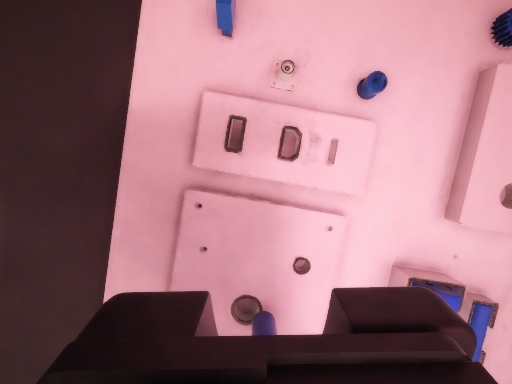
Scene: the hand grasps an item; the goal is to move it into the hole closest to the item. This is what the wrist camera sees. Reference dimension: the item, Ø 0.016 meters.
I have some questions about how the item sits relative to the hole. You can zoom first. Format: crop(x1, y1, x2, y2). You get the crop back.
crop(200, 270, 300, 370)
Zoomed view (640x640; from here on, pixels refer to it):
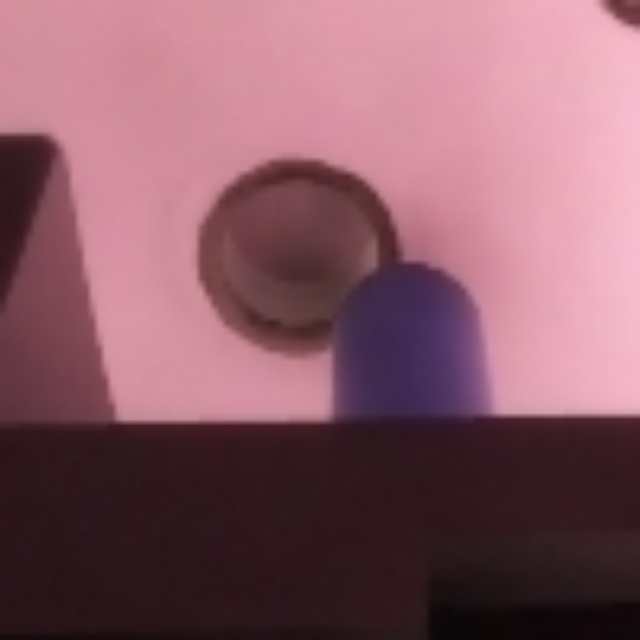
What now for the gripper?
Tilt the item's rear end 9° to the far side, pivoting on its leading end. Shift the item 12 mm left and 5 mm to the near side. Then guide it straight in.
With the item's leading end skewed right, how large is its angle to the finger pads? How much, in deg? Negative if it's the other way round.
0
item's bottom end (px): (408, 337)
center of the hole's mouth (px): (299, 255)
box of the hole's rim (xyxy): [222, 181, 376, 328]
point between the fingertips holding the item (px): (406, 485)
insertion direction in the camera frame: [-0.01, -0.09, 1.00]
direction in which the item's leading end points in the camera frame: [0.01, 0.07, 1.00]
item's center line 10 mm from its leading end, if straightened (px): (413, 398)
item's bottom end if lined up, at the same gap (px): (297, 290)
